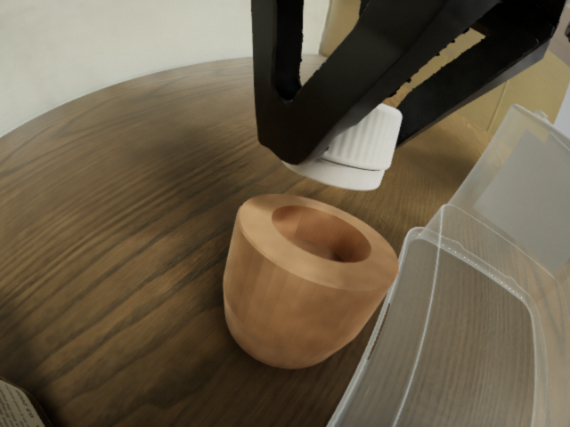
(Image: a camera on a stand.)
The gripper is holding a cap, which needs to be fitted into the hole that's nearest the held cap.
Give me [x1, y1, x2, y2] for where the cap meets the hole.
[200, 100, 420, 320]
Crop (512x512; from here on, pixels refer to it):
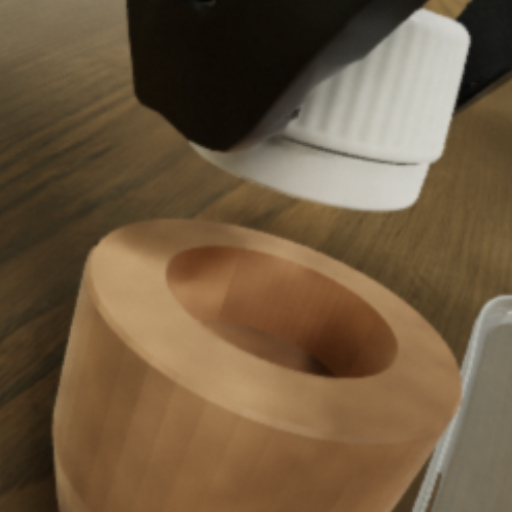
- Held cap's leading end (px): (303, 160)
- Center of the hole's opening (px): (285, 302)
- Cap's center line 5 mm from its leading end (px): (314, 122)
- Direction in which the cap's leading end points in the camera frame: [-0.19, 0.85, 0.48]
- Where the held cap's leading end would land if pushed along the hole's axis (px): (257, 284)

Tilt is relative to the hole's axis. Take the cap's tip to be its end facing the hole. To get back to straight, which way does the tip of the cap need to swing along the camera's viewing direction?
Toward the camera

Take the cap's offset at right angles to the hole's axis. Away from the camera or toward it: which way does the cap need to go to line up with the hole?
toward

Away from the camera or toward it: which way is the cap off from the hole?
away

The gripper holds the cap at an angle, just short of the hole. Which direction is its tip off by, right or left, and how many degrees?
Right, 4 degrees

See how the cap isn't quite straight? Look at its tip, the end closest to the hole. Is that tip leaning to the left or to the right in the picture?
Right
